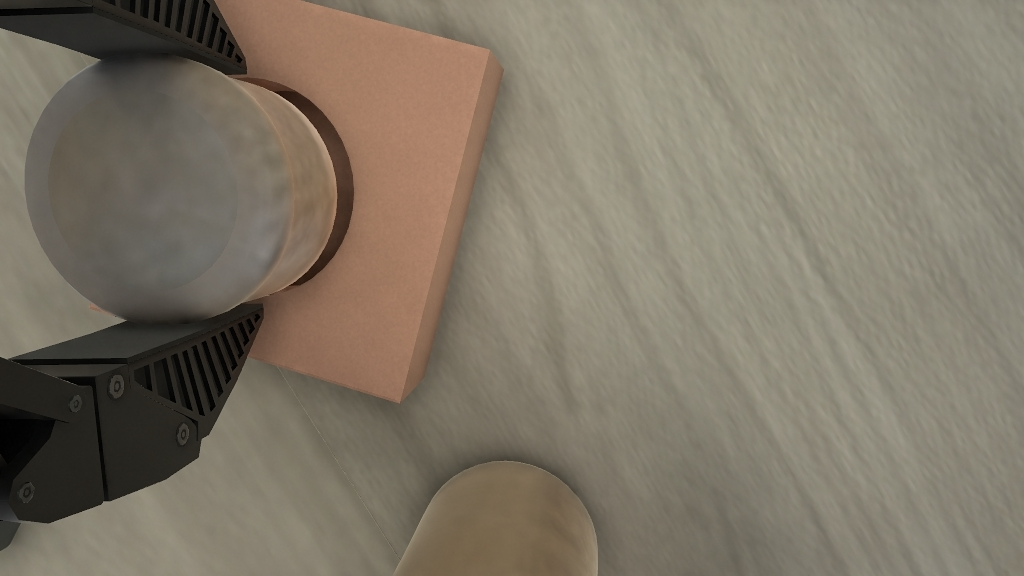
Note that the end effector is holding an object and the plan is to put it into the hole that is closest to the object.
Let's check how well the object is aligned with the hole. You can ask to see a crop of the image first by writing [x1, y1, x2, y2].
[0, 0, 450, 450]
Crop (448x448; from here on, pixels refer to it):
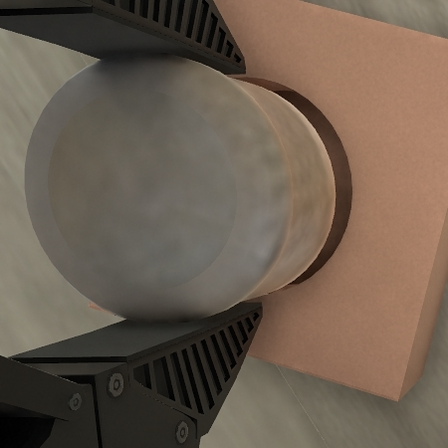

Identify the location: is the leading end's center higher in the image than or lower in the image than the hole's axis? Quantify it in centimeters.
lower, 0.1 cm

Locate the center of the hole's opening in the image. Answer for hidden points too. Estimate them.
(248, 188)

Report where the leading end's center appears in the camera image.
(233, 191)

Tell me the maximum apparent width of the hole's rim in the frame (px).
220 px

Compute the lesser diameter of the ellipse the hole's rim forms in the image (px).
201 px

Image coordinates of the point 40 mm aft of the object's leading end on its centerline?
(151, 191)

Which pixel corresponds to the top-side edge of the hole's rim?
(245, 76)

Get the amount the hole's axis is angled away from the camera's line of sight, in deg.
28°

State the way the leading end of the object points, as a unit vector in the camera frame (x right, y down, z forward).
[0.10, -0.14, 0.99]

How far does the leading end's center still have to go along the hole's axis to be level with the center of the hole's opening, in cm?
0.8 cm

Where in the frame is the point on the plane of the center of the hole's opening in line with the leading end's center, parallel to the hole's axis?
(245, 191)

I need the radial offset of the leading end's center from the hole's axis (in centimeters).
0.1 cm
